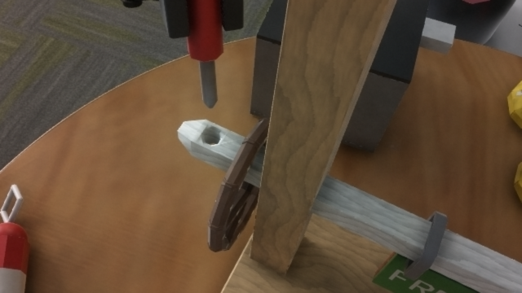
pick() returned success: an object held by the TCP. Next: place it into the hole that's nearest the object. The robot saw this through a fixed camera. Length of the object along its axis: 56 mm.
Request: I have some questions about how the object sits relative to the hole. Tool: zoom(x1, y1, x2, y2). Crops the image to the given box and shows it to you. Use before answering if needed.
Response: zoom(150, 40, 280, 170)
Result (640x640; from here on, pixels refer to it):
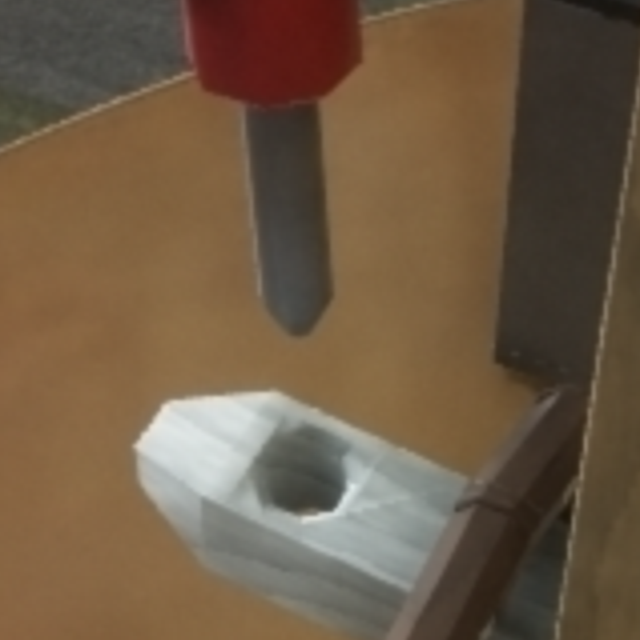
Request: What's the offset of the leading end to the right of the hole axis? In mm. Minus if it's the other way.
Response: 0
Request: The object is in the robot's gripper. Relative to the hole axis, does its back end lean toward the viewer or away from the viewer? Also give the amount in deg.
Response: away, 16°
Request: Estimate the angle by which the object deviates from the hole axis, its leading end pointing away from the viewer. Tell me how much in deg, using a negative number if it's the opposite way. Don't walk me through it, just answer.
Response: -16
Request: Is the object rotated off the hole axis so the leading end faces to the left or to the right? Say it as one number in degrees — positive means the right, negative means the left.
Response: 3
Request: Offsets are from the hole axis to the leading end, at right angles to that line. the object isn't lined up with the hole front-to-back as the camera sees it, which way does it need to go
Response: forward, toward the camera
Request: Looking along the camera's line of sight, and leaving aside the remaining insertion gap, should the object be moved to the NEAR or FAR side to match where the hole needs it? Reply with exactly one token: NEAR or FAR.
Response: NEAR
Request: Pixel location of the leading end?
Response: (299, 330)
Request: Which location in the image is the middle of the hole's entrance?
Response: (307, 474)
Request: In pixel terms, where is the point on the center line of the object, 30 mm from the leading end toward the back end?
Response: (273, 32)
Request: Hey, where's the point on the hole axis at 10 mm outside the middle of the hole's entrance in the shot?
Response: (305, 411)
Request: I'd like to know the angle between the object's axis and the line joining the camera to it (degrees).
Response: 52°
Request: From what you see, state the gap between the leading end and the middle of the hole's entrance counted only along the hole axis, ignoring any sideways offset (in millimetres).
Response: 6 mm
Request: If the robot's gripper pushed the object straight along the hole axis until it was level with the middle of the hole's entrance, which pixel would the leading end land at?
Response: (300, 367)
